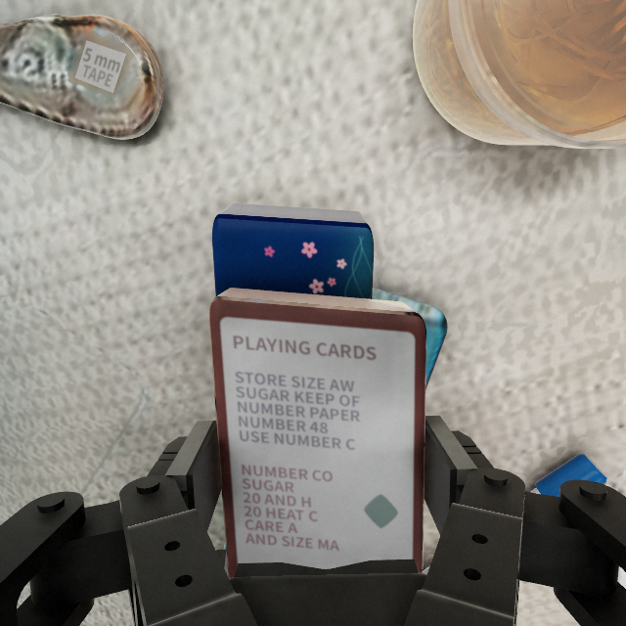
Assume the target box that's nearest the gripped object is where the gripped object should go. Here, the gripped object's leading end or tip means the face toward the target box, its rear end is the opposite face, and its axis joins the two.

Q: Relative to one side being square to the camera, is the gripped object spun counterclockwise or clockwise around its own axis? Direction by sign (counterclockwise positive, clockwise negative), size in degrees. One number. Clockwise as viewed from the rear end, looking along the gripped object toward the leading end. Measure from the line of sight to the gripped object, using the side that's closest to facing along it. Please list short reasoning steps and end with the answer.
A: Across its leading end, its midline runs from (229, 464) to (408, 462)
Square to the camera, that would run from (229, 466) to (408, 460)
So it's rolled about 1° clockwise
Answer: -1
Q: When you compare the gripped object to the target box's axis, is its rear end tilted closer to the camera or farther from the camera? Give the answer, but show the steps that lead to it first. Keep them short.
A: If it were straight, the gripped object would be seen about 37° from end-on
It's seen about 27° from end-on
Its rear end leans 37 - 27 = 10° closer to the camera, so its leading end points farther from the camera
Answer: Closer
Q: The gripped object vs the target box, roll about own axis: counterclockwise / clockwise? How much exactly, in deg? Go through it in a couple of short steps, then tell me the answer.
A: Across its leading end, its midline runs from (229, 464) to (408, 462)
Matched to the target box, that would run from (229, 463) to (408, 463)
So it's rolled about 1° counterclockwise
Answer: Counterclockwise, 1 degree
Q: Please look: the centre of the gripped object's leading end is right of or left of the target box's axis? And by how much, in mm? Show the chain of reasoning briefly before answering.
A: Leading end at (318, 463), target box at (295, 449)
Gap along the axis ≈ 14.1 mm
Pushed straight on, it lands at (318, 439)
Its miss has a component of 23.0 px right
Scale that way ≈ 2.69 px/mm
Offset = 23.0 / 2.69 = 8.6 mm
Answer: Right, 8.6 mm
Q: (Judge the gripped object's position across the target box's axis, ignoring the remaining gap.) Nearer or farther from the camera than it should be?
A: nearer
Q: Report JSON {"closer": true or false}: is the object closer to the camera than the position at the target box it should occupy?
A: {"closer": true}
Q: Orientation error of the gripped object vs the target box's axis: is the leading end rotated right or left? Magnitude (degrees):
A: Left, 1 degree
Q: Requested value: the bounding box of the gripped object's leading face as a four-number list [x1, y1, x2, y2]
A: [222, 288, 412, 620]
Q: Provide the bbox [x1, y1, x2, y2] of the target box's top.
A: [211, 220, 371, 616]
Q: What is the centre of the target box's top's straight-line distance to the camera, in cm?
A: 18.6 cm
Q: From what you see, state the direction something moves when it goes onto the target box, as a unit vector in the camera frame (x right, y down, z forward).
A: [0.02, -0.33, 0.94]
